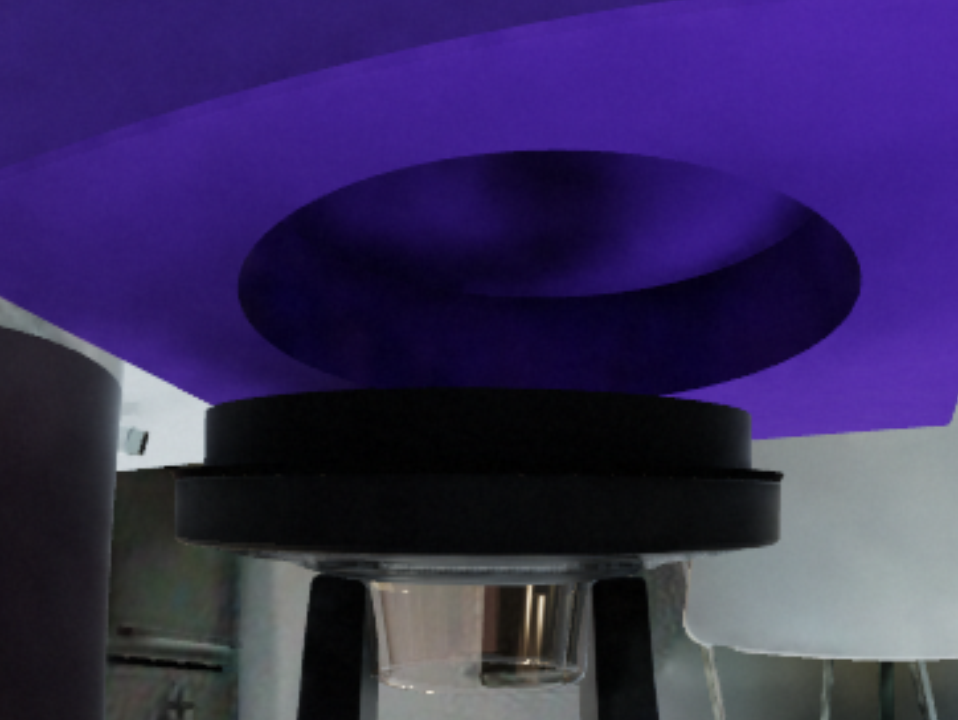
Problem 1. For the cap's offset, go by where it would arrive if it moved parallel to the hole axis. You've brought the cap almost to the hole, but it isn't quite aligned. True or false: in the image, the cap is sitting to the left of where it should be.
True
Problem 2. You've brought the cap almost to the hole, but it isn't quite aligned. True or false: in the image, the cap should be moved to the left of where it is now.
False
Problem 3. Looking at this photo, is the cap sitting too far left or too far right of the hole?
It's sitting too far left.
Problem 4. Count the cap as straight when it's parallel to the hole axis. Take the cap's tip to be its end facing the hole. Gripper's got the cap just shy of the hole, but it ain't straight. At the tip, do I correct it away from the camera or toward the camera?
Away
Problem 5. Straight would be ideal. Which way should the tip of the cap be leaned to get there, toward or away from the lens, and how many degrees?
Away from the lens, 12°
